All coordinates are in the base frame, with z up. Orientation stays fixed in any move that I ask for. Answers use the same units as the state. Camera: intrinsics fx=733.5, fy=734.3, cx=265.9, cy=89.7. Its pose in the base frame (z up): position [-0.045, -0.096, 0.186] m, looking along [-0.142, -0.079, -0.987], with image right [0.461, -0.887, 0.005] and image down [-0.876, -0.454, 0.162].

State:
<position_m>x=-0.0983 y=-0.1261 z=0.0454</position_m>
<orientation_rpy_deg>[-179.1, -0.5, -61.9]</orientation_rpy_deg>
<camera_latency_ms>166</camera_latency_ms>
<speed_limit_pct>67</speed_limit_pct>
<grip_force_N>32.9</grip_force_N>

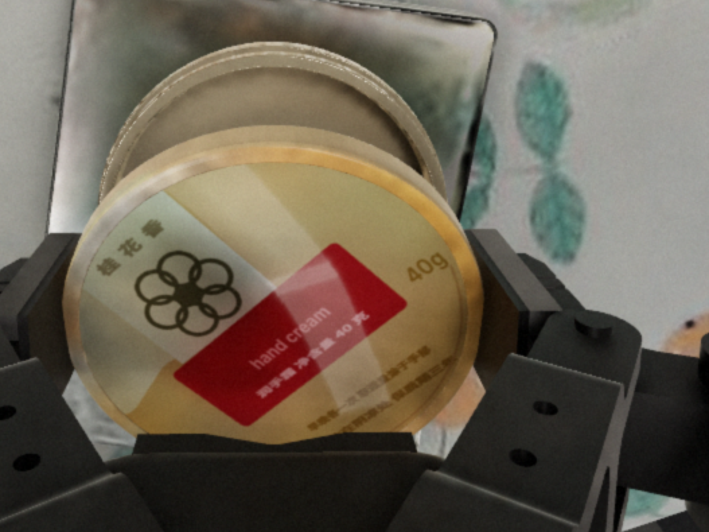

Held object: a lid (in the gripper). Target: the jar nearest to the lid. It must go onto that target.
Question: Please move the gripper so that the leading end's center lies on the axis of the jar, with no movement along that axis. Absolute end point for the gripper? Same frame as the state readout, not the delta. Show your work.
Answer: Now at x=-0.0983 y=-0.1261 z=0.0454
Move by x=0.0081 y=0.0040 z=0.0000
x: -0.0983 + 0.0081 = -0.0902
y: -0.1261 + 0.0040 = -0.1221
z: 0.0454 + 0.0000 = 0.0454
Answer: x=-0.0902 y=-0.1221 z=0.0454
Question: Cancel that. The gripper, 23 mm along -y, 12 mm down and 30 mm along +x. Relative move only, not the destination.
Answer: x=0.0300 y=-0.0230 z=-0.0120
